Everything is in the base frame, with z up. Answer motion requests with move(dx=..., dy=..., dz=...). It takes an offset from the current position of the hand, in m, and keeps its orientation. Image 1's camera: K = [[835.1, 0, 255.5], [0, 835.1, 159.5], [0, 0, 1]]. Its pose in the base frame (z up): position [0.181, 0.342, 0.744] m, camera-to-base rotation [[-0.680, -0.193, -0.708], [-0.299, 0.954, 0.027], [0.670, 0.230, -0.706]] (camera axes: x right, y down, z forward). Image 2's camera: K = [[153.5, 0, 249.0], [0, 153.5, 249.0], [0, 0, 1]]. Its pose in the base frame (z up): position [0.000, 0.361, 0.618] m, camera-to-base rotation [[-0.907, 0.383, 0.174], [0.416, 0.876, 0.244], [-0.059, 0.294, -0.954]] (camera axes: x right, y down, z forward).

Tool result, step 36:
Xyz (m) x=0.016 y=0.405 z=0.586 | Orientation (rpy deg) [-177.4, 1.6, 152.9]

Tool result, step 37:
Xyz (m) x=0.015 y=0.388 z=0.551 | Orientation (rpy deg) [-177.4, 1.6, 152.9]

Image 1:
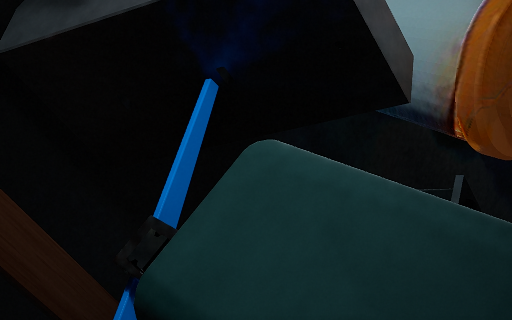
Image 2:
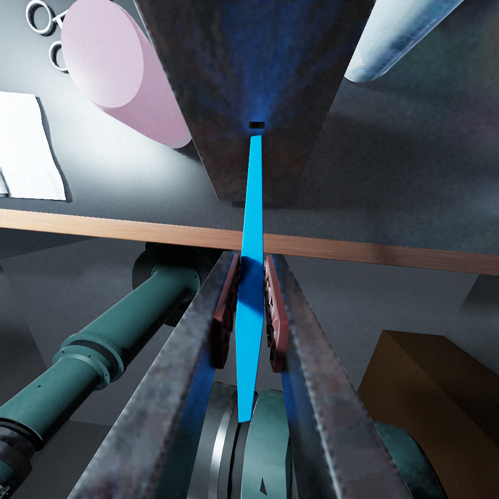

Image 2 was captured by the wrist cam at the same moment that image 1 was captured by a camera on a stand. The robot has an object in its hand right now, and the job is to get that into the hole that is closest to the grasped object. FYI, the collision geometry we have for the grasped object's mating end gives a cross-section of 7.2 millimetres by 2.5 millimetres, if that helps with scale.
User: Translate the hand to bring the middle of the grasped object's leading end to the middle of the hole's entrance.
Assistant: move(dx=-0.002, dy=-0.004, dz=0.004)

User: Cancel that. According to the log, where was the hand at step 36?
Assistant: x=0.016 y=0.405 z=0.586

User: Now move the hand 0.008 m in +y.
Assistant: move(dx=0.000, dy=0.008, dz=0.000)
